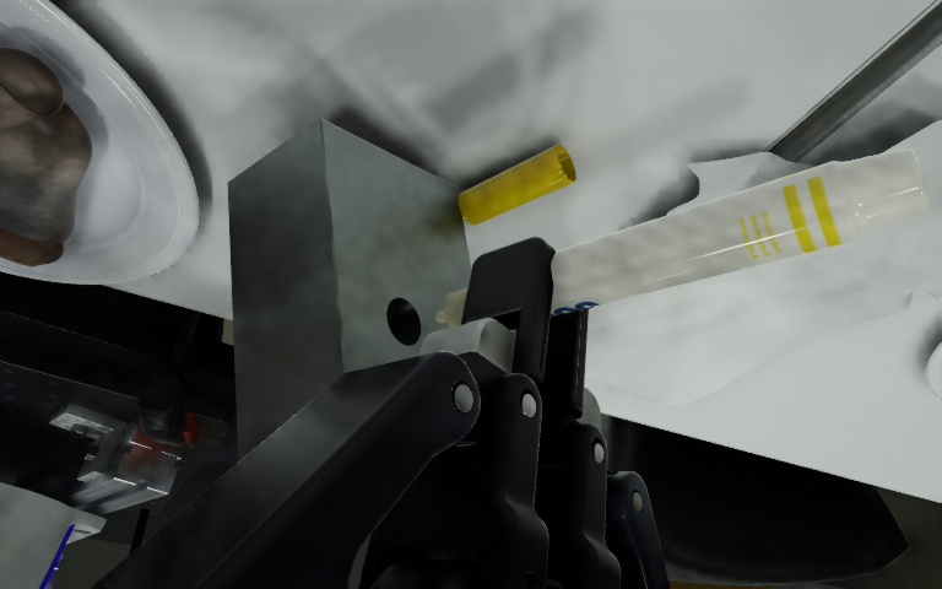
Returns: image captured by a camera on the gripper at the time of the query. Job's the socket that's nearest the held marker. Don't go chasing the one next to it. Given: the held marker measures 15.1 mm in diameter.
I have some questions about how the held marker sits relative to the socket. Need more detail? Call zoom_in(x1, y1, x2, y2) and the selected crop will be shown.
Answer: zoom_in(350, 180, 710, 540)
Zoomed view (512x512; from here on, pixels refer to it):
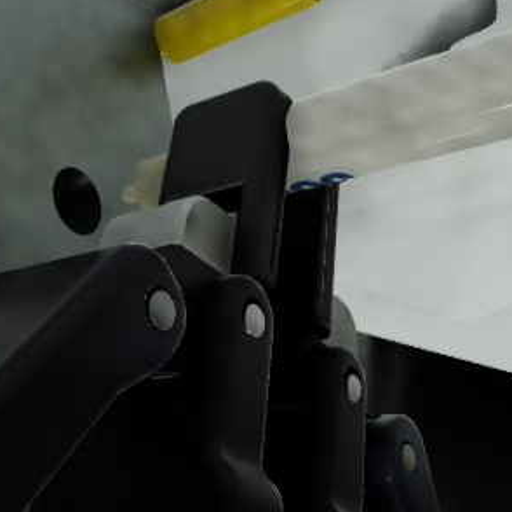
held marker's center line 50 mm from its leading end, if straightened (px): [349, 113]
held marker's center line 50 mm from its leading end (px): [346, 132]
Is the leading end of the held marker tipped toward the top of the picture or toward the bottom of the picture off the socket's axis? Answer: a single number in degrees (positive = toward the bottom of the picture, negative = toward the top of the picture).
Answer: -3
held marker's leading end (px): [123, 196]
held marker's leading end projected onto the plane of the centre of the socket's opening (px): [56, 221]
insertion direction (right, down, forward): [-0.80, 0.30, 0.52]
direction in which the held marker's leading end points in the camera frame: [-0.77, 0.24, 0.59]
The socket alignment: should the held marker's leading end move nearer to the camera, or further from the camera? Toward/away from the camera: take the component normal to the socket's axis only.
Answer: further
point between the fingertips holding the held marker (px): [257, 126]
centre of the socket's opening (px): [77, 201]
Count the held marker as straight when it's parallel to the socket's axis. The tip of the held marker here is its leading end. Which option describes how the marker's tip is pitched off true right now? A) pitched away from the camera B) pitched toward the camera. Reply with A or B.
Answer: A
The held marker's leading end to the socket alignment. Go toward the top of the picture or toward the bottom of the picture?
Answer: up
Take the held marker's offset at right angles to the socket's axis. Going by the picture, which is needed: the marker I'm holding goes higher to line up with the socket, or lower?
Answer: higher
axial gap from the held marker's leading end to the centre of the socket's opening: 18.7 mm
